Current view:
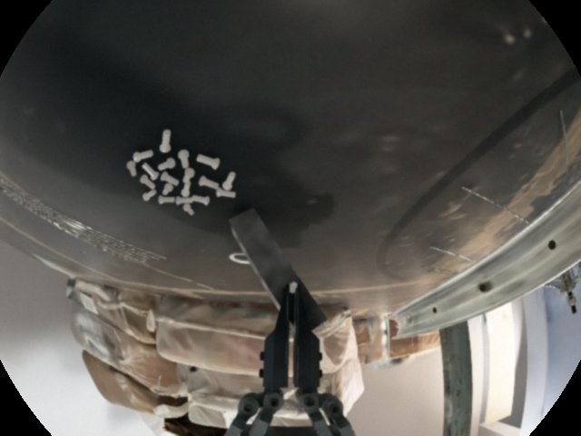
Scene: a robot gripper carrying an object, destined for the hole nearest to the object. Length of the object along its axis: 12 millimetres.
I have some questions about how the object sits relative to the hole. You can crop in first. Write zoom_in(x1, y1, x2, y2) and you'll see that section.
zoom_in(230, 240, 330, 340)
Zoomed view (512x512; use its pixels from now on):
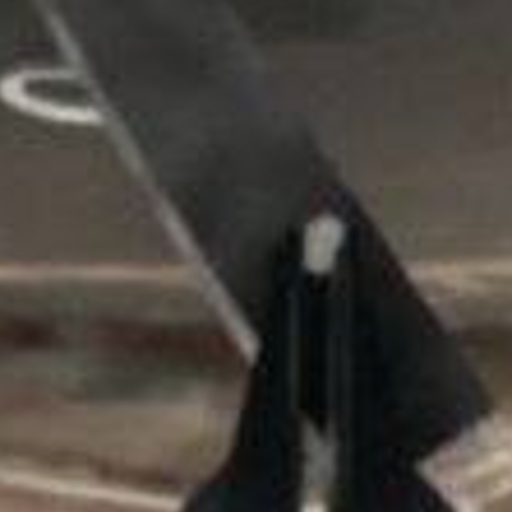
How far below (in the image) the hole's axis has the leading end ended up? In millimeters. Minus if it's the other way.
-1.1
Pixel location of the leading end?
(316, 249)
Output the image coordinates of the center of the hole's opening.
(293, 263)
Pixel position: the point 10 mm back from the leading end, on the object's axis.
(325, 235)
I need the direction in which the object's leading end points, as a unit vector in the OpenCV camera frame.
[-0.09, 0.46, 0.88]
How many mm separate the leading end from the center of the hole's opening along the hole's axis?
Can't tell exactly from nearly end-on: about 0 to 13 mm. A side view would help.
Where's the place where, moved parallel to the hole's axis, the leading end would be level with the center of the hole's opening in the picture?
(313, 255)
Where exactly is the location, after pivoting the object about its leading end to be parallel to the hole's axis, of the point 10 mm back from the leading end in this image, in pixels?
(327, 234)
